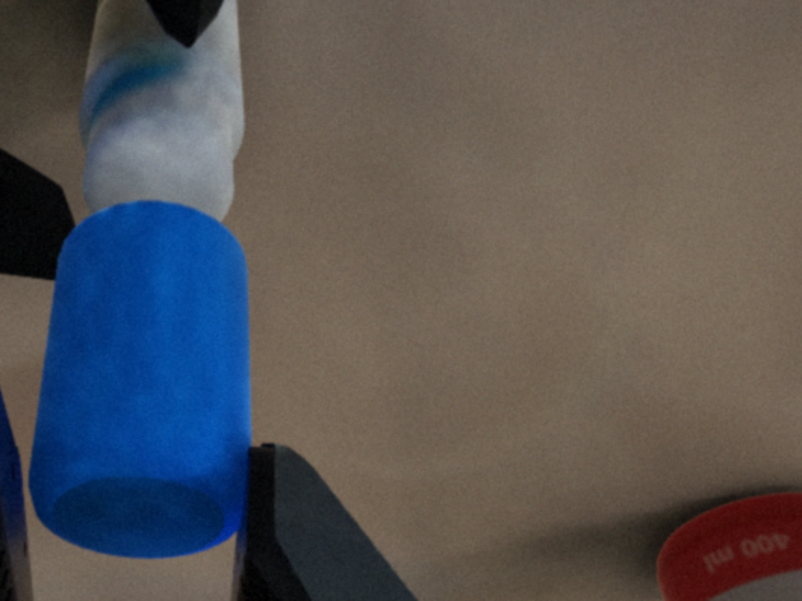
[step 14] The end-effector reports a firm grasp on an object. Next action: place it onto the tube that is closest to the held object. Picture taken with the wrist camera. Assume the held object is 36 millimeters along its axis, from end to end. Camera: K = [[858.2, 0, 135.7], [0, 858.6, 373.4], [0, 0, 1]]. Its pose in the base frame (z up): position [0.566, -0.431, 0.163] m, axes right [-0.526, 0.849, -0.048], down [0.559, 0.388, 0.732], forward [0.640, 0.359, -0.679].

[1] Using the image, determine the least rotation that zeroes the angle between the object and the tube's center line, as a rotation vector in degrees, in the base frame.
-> [3, -5, 0]

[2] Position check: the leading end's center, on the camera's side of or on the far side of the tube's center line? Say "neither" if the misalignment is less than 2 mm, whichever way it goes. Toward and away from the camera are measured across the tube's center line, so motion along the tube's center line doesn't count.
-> neither

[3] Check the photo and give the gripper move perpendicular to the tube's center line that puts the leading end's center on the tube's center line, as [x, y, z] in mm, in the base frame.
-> [-0.4, -0.1, 0.0]

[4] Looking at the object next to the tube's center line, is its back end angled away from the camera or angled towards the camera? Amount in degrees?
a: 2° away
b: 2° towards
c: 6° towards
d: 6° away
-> d

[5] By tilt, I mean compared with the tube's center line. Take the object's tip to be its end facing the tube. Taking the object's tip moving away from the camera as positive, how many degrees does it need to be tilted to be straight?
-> 6°

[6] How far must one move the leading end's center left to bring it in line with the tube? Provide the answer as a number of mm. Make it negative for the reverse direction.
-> -0.1

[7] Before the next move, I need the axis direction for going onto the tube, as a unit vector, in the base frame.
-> [0.00, 0.00, -1.00]
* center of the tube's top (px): (157, 193)
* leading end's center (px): (152, 271)
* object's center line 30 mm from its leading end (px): (141, 470)
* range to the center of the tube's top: 12.6 cm
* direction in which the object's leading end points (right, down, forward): [0.05, -0.80, 0.60]
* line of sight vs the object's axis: 46°
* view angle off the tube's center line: 35°
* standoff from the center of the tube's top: 16.8 mm
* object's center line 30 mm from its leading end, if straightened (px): (142, 455)
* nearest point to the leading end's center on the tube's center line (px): (153, 269)
